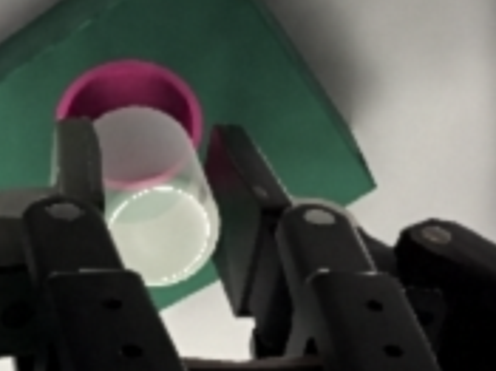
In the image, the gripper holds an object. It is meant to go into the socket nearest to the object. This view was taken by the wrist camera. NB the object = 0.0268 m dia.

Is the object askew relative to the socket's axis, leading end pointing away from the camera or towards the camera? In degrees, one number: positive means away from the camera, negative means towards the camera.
+10.8

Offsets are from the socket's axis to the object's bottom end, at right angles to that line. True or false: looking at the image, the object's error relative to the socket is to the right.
True

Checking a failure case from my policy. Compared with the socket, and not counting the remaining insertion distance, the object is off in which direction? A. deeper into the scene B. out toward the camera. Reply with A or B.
A

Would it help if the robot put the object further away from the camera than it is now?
No

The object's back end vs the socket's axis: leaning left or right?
right

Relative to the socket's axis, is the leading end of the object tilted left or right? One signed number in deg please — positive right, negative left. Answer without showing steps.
-7.7
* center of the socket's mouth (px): (128, 127)
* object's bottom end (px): (133, 166)
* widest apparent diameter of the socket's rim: 129 px
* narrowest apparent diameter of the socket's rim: 113 px
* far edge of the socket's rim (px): (128, 182)
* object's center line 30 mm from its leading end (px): (155, 221)
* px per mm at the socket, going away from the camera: 4.0
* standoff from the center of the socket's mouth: 9.6 mm
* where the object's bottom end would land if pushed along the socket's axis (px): (133, 144)
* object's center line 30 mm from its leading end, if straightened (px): (132, 248)
